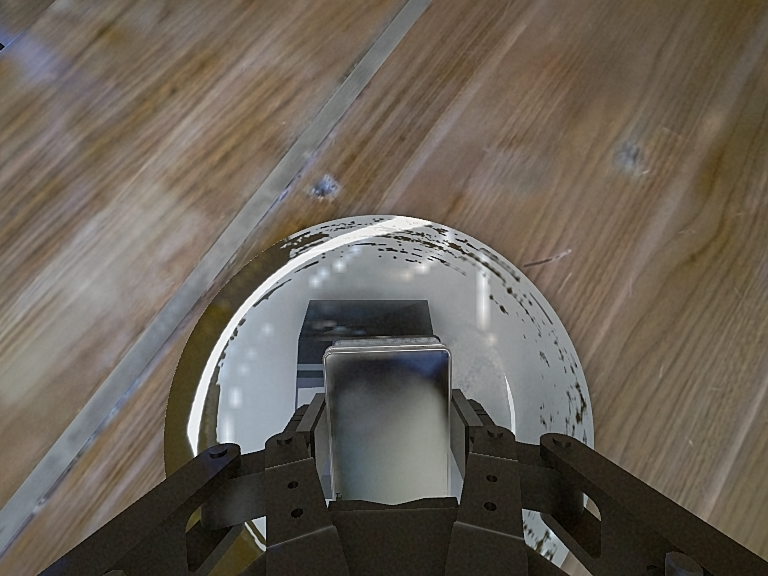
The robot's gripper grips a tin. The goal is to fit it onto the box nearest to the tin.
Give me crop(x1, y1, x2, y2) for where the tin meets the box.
crop(280, 230, 590, 540)
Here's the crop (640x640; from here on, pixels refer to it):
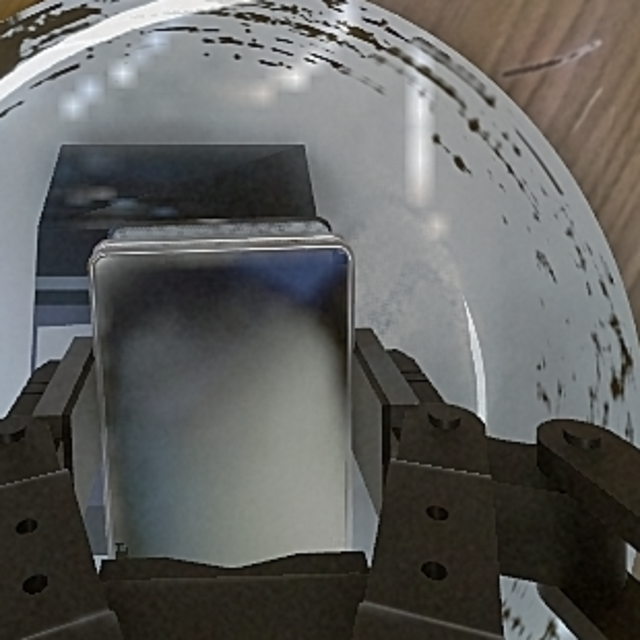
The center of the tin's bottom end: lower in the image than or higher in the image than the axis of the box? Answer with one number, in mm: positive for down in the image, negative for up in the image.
-8
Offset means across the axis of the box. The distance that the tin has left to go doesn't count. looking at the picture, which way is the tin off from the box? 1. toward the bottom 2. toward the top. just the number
2
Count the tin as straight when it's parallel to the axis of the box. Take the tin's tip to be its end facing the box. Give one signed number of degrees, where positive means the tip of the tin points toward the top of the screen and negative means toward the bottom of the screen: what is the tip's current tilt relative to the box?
21.5
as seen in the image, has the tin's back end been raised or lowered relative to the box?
it's been lowered.
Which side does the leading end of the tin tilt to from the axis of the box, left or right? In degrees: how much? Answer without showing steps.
left, 0.4 degrees
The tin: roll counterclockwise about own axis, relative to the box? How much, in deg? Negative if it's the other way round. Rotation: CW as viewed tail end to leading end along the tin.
+1.7
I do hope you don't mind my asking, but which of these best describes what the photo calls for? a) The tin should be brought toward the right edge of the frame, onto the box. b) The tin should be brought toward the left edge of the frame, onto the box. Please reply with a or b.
b
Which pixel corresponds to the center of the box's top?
(176, 382)
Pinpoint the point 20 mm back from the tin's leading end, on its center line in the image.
(226, 421)
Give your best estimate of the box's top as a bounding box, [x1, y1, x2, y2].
[19, 222, 330, 558]
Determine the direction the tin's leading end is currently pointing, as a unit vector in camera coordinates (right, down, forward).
[-0.01, -0.19, 0.98]
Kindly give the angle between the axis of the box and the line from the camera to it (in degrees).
11.6 degrees
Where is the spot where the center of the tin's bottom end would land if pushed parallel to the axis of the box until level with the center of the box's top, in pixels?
(222, 351)
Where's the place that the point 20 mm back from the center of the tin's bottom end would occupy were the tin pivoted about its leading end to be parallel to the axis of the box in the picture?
(225, 384)
